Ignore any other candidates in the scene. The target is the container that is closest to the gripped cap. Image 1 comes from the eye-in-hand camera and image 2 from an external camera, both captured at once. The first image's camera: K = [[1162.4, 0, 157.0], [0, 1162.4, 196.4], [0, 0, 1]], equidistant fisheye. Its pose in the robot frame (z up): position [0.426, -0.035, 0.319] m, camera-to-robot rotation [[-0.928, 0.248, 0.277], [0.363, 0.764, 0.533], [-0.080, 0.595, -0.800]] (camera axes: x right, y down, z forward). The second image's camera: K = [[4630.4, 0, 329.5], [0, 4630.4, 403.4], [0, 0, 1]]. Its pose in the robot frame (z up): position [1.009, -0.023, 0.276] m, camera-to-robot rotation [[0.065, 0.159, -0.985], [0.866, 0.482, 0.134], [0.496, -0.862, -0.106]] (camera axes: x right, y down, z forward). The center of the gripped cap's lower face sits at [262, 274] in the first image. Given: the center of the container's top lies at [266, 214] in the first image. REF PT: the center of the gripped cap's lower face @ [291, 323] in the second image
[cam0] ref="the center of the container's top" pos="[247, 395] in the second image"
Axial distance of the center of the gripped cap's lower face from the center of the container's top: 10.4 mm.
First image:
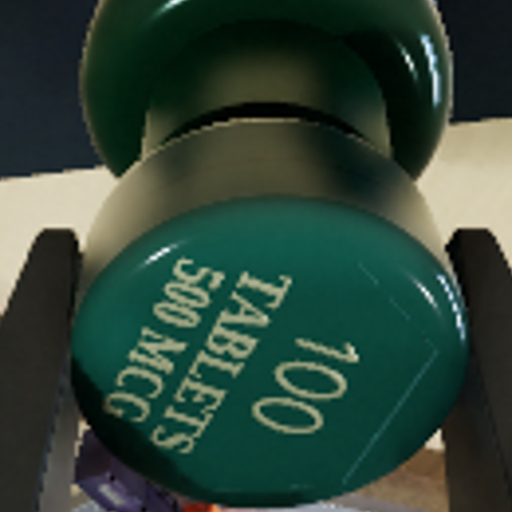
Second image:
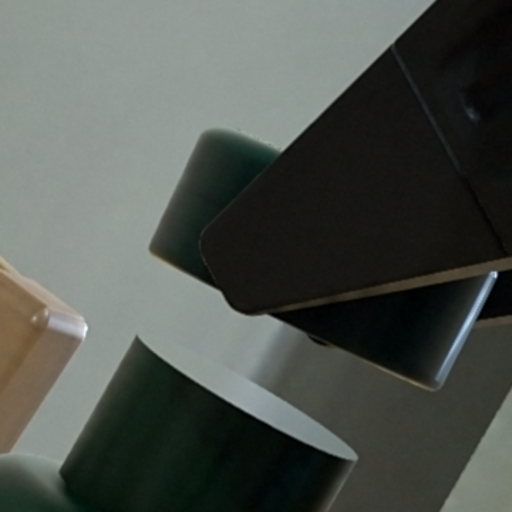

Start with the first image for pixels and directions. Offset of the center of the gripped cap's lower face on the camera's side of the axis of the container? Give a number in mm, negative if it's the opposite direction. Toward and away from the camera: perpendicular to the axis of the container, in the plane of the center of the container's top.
-0.3
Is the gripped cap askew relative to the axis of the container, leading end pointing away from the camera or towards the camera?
away
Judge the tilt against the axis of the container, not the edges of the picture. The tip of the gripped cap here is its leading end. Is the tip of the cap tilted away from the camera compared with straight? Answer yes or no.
yes
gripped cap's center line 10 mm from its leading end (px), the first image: [267, 331]
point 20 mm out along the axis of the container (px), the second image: [329, 253]
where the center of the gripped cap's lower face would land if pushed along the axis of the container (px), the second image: [249, 396]
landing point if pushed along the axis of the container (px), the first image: [263, 216]
